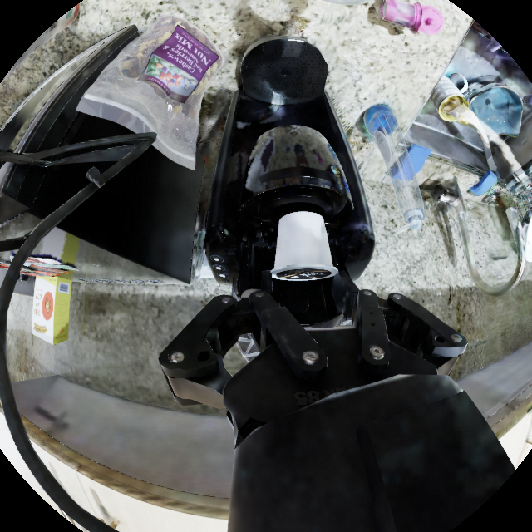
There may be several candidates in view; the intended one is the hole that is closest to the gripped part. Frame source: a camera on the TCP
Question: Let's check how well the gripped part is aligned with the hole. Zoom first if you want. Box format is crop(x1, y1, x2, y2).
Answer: crop(230, 180, 340, 290)
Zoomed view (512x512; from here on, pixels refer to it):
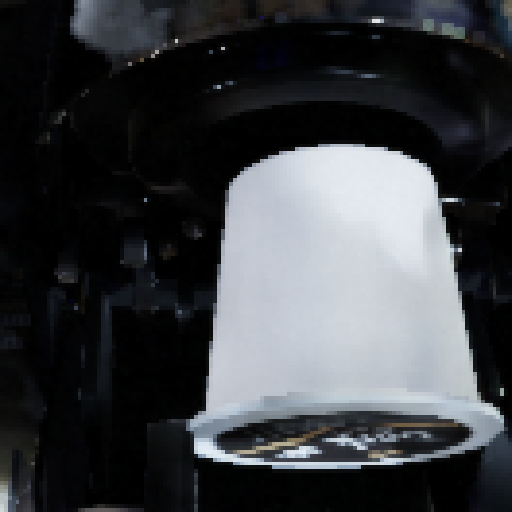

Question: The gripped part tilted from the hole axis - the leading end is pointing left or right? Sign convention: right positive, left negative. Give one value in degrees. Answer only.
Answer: 0

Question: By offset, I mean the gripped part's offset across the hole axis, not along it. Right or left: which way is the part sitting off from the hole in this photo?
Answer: right
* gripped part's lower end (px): [332, 193]
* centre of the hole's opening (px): [311, 165]
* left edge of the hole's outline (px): [179, 174]
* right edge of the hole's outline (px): [443, 159]
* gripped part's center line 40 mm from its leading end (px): [343, 421]
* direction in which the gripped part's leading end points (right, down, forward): [0.00, -0.97, 0.23]

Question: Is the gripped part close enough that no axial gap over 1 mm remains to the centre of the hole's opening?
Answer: no
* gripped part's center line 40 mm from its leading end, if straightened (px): [344, 421]
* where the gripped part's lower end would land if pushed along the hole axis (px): [329, 159]
